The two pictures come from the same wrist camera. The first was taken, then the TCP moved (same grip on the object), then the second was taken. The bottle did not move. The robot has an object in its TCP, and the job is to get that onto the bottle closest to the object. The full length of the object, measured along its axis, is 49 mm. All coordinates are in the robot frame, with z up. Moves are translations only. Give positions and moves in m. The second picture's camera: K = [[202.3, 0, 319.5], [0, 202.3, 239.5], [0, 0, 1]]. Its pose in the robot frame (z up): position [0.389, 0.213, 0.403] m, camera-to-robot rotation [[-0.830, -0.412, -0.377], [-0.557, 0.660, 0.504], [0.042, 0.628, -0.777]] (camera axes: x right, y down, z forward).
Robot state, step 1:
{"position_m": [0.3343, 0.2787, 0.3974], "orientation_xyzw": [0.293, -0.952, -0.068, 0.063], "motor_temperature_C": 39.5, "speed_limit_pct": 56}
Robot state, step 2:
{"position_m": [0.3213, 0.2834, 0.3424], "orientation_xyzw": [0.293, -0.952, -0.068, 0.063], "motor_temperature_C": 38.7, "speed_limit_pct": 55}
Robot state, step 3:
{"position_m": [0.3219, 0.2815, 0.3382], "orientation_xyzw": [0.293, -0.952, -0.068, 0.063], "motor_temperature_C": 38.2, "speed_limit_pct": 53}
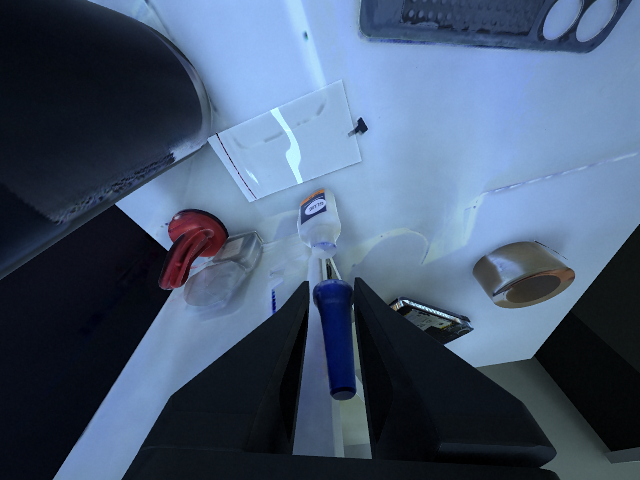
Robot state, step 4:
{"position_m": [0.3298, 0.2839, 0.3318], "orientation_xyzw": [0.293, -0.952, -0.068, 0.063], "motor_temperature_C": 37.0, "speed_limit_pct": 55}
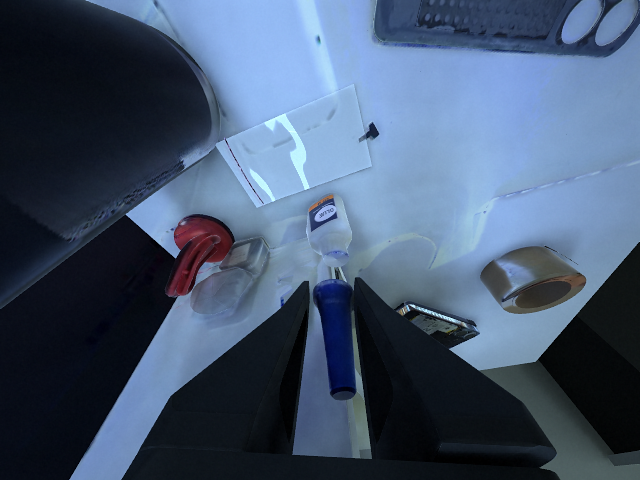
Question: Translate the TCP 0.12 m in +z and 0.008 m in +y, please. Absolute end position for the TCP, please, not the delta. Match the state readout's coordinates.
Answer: [0.3298, 0.2919, 0.4518]
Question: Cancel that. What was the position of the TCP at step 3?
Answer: [0.3219, 0.2815, 0.3382]
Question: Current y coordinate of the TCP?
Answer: 0.2839 m
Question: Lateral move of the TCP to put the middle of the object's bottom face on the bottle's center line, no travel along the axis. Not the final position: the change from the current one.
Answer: [-0.0064, 0.0002, 0.0000]
